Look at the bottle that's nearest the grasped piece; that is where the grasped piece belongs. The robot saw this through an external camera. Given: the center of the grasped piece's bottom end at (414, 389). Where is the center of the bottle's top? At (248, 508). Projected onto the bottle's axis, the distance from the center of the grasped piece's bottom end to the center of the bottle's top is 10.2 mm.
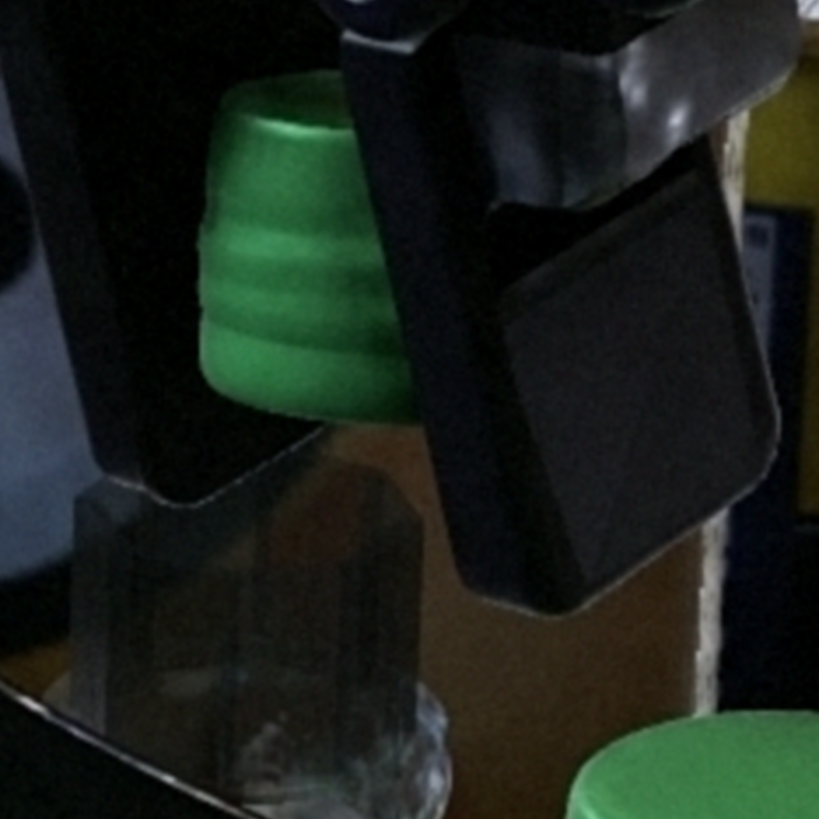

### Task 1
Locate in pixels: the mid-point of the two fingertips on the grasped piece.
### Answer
(435, 481)
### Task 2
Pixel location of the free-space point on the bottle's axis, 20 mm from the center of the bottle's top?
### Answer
(256, 199)
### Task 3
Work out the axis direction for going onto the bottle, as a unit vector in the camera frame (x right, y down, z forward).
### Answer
[-0.04, 0.92, 0.38]
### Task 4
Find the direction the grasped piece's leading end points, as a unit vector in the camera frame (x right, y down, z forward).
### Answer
[-0.04, 0.98, 0.20]
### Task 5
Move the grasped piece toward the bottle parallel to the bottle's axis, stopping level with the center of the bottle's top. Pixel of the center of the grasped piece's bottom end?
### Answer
(408, 545)
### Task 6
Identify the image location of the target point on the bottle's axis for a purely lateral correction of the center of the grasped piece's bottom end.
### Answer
(252, 352)
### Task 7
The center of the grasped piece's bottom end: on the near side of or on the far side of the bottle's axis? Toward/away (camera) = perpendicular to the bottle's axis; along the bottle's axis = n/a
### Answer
near side
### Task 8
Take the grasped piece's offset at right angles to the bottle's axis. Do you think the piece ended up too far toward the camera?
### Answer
Yes
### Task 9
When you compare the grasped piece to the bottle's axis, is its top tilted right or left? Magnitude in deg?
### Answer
0 deg
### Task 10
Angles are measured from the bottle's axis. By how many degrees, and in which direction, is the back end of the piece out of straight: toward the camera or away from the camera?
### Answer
11°, away from the camera
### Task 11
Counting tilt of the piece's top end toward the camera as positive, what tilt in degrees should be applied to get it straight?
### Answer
11°
